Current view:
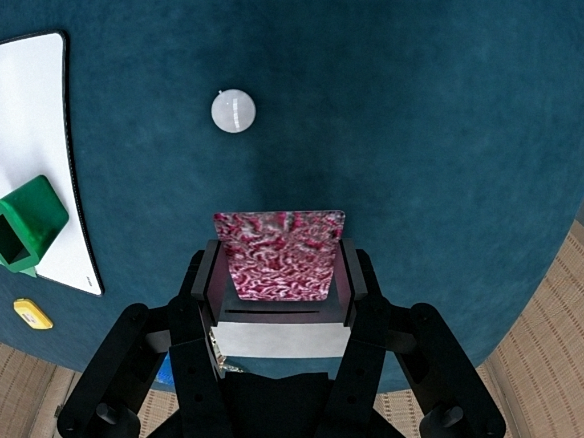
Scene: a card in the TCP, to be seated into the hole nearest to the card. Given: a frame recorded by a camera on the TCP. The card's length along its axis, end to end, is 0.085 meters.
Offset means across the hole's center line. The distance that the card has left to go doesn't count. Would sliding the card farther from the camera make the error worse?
Yes
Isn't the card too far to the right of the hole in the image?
Yes
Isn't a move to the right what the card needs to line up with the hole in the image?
No
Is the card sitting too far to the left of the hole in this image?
No
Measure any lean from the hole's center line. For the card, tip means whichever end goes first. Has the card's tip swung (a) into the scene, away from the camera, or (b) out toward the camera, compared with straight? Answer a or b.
a
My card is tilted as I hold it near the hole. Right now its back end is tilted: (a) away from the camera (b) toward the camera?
b
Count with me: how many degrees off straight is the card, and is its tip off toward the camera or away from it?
15.0 degrees, away from the camera.
